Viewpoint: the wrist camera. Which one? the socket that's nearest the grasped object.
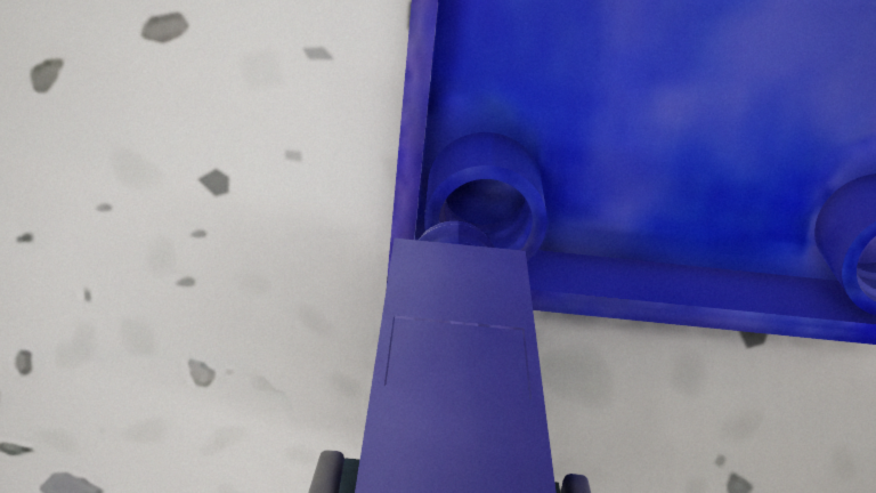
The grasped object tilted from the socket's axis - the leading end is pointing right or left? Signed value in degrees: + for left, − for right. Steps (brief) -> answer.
Leading end at (454, 257)
50 mm back along its center line: (452, 356)
If it were straight, that would be at (451, 364)
The difference has a component of 1.2 px right
At about 4.76 px/mm, that's 1.2 / 4.76 = 0.3 mm
Its rear end leans asin(0.3 / 50) = 0° that way
=> 0
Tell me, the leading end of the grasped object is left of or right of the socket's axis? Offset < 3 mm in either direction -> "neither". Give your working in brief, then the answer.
Leading end at (454, 257), socket at (485, 222)
Gap along the axis ≈ 16.4 mm
Pushed straight in, it lands at (455, 229)
Its miss has a component of 30.3 px left
Scale that way ≈ 3.75 px/mm
Offset = 30.3 / 3.75 = 8.1 mm
=> Left
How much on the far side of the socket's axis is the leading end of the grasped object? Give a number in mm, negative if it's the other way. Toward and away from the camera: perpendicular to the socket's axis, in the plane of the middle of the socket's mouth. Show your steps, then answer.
Leading end at (454, 257), socket at (485, 222)
Gap along the axis ≈ 16.4 mm
Pushed straight in, it lands at (455, 229)
Its miss has a component of 7.2 px farther from the camera
Scale that way ≈ 3.39 px/mm
Offset = 7.2 / 3.39 = 2.1 mm
=> 2.1
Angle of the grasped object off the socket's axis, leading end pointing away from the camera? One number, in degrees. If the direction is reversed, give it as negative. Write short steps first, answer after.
If it were straight, the grasped object would be seen about 27° from end-on
It's seen about 25° from end-on
Its rear end leans 27 - 25 = 2° closer to the camera, so its leading end points farther from the camera
=> 2
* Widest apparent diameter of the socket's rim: 94 px
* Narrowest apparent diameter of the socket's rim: 85 px
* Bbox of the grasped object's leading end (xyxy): [413, 219, 494, 293]
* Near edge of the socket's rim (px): (486, 178)
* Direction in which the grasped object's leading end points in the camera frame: [0.02, -0.41, 0.91]
